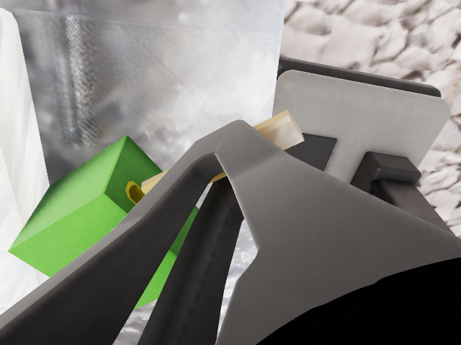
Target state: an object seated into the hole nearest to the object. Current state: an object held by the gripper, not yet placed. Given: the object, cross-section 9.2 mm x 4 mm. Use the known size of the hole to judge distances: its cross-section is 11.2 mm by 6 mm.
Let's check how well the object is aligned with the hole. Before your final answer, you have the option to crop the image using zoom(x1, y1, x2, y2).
zoom(100, 140, 200, 240)
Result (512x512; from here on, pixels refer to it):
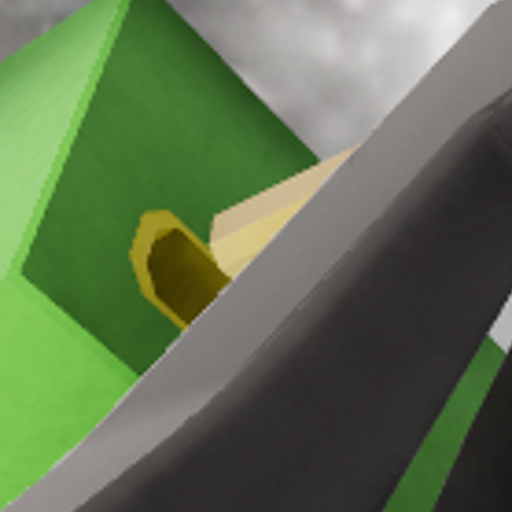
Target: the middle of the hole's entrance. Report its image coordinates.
(221, 311)
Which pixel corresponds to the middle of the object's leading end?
(269, 275)
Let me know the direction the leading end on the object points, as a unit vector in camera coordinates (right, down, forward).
[-0.85, 0.39, 0.36]
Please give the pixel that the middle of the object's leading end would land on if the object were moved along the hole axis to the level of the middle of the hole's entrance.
(221, 303)
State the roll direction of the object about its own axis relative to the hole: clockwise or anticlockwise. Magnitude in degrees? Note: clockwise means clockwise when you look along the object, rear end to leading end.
9° anticlockwise
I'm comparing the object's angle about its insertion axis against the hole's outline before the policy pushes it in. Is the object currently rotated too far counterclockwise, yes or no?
Yes.
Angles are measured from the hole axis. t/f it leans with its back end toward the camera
true
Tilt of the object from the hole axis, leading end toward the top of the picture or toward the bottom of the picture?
Up
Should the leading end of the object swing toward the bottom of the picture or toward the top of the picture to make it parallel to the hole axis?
Down
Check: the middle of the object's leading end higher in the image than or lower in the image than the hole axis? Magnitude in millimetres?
0.4 mm higher
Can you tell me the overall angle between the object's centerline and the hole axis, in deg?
6
